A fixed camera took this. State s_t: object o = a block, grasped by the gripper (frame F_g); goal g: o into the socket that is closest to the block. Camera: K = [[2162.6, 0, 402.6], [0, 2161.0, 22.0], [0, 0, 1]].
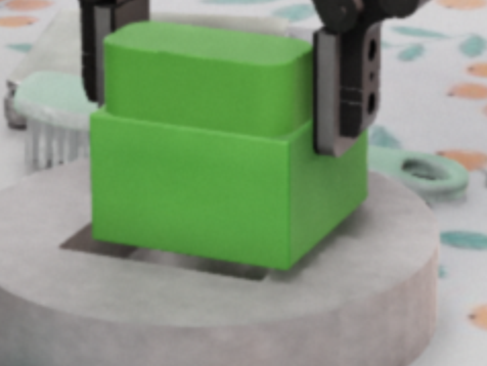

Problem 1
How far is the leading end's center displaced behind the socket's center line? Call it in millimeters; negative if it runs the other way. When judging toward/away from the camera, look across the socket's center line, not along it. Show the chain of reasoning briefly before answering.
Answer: Leading end at (233, 218), socket at (203, 224)
Gap along the axis ≈ 3.4 mm
Pushed straight in, it lands at (233, 229)
Its miss has a component of 4.7 px toward the viewer
Scale that way ≈ 1.27 px/mm
Offset = 4.7 / 1.27 = 3.7 mm
Final answer: -3.7
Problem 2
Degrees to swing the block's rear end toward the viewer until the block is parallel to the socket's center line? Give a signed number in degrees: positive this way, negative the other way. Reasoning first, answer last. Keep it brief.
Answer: If it were straight, the block would be seen about 68° from end-on
It's seen about 69° from end-on
Its rear end leans 69 - 68 = 1° away from the viewer, so its leading end points toward the viewer
Final answer: 1
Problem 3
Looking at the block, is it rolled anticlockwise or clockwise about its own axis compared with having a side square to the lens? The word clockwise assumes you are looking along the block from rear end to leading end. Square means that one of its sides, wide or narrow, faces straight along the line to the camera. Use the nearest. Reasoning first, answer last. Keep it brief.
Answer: Across its leading end, its midline runs from (139, 204) to (329, 233)
Square to the camera, that would run from (128, 219) to (337, 217)
So it's rolled about 25° clockwise
Final answer: clockwise
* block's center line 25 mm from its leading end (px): (233, 139)
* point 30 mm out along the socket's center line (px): (203, 130)
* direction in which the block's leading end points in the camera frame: [-0.02, 0.96, 0.27]
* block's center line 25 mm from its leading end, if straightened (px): (233, 139)
